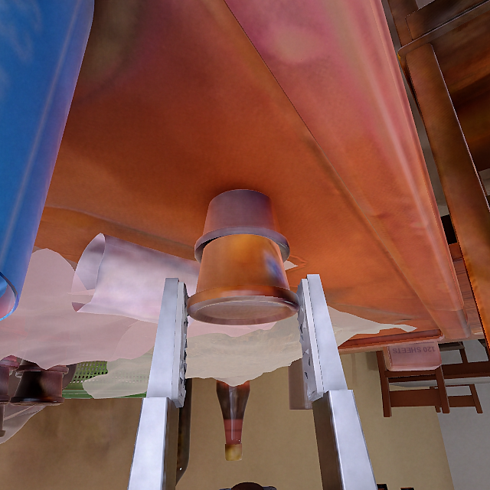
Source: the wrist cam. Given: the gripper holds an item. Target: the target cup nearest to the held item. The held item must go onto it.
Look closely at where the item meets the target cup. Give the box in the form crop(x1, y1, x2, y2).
crop(120, 140, 310, 330)
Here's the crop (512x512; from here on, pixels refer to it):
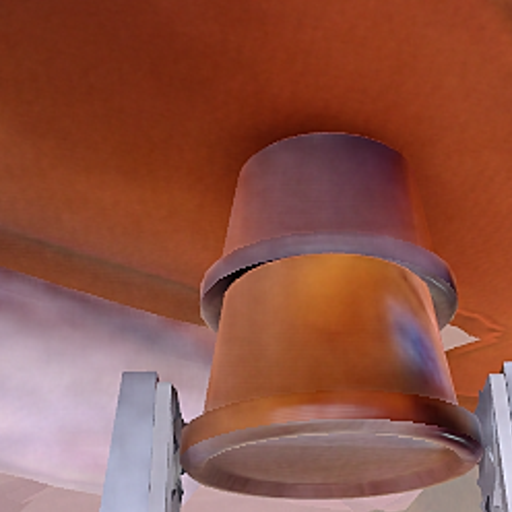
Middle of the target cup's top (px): (329, 317)
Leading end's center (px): (326, 295)
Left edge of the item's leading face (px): (223, 298)
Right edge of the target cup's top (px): (458, 315)
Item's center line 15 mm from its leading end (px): (329, 393)
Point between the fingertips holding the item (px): (330, 399)
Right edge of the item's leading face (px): (429, 292)
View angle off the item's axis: 66°
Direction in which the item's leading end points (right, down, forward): [-0.03, -0.91, 0.42]
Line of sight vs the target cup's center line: 67°
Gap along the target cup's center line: 2 mm
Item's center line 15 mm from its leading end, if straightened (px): (328, 392)
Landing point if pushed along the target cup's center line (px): (326, 283)
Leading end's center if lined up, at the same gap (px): (329, 328)
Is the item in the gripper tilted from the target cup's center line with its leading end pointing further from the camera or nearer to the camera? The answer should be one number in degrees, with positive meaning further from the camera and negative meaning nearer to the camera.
-1
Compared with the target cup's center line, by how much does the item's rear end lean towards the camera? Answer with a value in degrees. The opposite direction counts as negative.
-1
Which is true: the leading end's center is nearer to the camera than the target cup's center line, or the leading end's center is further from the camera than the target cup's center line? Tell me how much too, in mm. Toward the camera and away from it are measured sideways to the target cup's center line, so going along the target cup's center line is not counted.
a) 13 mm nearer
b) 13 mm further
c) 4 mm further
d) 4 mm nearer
a
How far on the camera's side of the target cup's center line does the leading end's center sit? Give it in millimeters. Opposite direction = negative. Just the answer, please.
13
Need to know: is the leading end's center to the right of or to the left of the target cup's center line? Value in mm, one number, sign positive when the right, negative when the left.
0
